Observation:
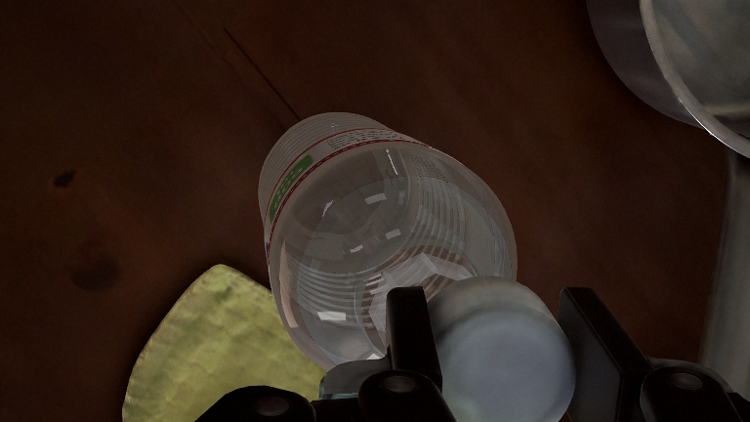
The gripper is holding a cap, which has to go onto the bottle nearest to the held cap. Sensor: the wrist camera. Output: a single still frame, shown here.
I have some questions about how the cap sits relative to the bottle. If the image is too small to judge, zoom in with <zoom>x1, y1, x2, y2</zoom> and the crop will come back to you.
<zoom>330, 62, 690, 422</zoom>
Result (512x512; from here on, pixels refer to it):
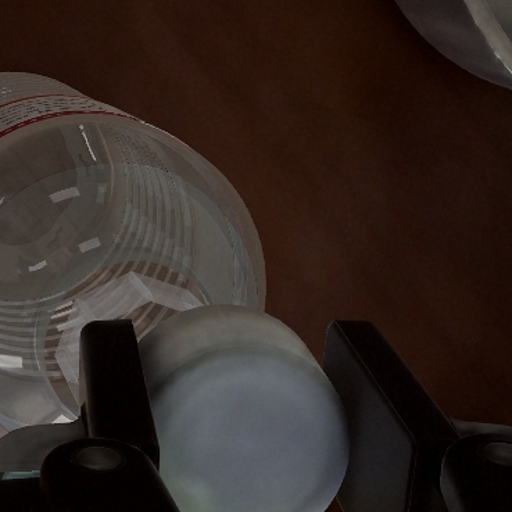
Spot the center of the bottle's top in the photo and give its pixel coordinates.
[152, 373]
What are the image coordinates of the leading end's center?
[217, 404]
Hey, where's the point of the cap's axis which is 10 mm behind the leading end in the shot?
[230, 432]
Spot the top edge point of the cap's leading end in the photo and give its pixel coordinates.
[220, 302]
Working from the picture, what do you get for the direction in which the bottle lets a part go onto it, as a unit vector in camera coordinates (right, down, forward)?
[-0.16, -0.18, 0.97]
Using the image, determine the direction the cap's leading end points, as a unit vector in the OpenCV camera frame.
[-0.05, -0.22, 0.97]
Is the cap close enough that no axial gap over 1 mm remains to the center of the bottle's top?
no
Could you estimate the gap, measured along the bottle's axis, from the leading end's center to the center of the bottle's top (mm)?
6.4
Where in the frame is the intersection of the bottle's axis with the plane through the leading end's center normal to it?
[163, 387]
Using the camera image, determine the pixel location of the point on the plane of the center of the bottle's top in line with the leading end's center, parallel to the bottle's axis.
[205, 390]
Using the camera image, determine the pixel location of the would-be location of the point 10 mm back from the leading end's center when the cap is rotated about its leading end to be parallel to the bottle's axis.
[238, 429]
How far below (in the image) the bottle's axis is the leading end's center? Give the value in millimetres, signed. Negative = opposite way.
+2.9
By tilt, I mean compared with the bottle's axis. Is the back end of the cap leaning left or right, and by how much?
Left, 6°
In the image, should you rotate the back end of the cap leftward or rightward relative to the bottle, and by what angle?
Rightward, 6°
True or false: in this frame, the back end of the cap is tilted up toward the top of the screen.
False
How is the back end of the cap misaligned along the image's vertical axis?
Tilted down
